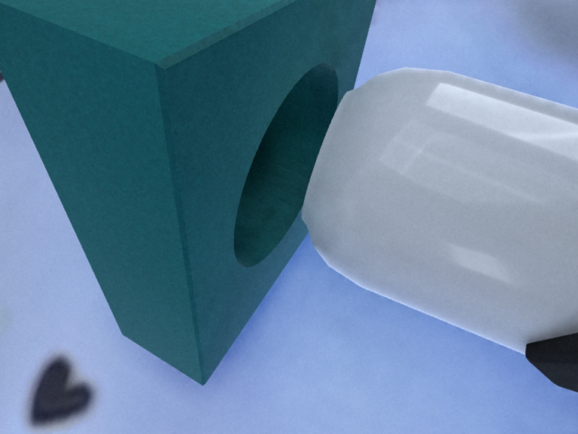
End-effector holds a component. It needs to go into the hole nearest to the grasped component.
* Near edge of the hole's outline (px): (252, 160)
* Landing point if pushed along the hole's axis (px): (300, 147)
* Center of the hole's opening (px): (292, 172)
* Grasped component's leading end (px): (325, 157)
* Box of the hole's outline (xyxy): [233, 62, 338, 267]

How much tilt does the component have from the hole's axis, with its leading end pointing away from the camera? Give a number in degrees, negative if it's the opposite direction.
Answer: -7

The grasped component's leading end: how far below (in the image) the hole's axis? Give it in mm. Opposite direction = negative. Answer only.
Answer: -7.6

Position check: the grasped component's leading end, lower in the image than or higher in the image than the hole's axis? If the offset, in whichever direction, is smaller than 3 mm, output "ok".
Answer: Higher

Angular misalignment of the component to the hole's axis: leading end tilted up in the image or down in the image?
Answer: Down

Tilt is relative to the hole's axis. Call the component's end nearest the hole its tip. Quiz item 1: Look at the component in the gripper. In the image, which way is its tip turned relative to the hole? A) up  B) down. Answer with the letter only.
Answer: B

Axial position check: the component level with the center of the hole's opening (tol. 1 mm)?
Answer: No
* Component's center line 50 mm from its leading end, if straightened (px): (503, 230)
